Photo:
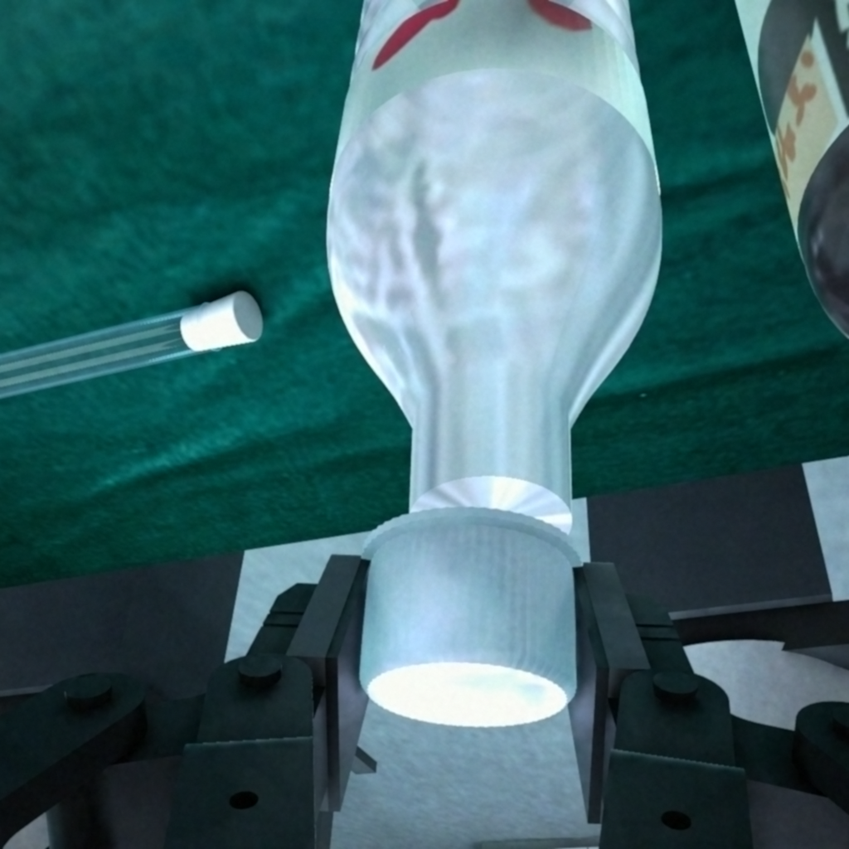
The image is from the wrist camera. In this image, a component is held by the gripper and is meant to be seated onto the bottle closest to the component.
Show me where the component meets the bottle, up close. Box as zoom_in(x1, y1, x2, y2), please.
zoom_in(260, 430, 670, 840)
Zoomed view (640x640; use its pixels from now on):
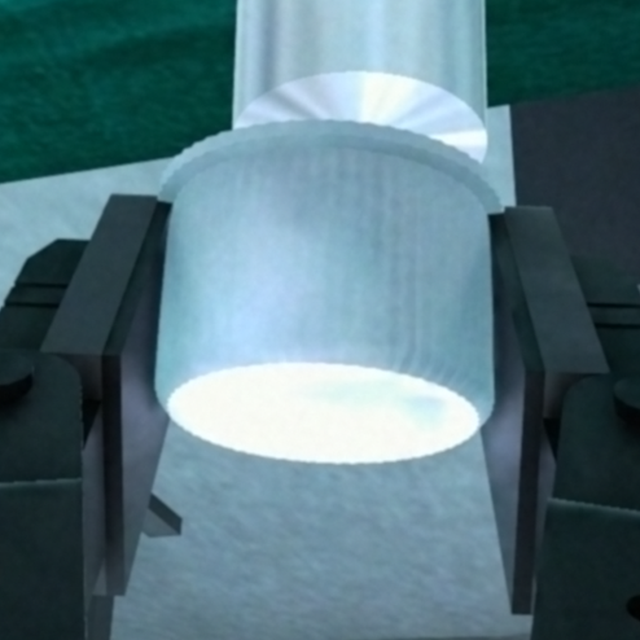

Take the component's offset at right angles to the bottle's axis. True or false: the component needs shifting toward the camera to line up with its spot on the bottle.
True

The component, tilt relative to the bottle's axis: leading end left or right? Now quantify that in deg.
right, 1 deg

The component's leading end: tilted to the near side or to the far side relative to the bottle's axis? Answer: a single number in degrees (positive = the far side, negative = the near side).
-4

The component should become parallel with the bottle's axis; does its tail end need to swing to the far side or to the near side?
near side

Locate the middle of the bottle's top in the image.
(359, 146)

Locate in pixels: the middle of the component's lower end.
(330, 201)

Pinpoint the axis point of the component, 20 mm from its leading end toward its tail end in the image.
(323, 395)

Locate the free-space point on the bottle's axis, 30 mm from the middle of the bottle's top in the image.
(357, 430)

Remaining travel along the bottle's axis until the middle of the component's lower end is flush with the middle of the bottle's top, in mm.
5.7 mm

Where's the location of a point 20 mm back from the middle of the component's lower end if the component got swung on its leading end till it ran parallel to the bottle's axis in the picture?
(326, 390)

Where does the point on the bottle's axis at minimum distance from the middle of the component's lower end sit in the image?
(358, 194)

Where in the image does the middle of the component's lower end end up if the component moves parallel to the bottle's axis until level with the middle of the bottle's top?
(330, 153)
